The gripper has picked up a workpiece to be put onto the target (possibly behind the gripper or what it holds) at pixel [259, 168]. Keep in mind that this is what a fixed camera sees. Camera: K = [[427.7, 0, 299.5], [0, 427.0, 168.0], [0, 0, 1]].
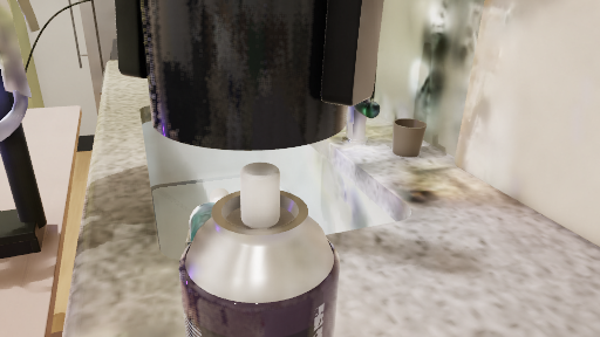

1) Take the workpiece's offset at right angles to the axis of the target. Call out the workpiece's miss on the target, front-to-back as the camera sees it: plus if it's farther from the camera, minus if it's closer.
-3.7 mm
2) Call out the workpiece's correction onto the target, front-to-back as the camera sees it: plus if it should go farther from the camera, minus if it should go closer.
+3.7 mm
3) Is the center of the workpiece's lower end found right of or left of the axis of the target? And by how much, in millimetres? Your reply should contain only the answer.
left, 2.1 mm
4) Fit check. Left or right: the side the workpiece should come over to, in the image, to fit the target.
Right
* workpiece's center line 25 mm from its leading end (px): (250, 20)
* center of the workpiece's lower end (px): (251, 116)
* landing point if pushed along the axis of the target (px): (252, 173)
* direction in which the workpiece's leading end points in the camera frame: [-0.03, 0.92, 0.40]
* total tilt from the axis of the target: 0°
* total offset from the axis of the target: 4.2 mm
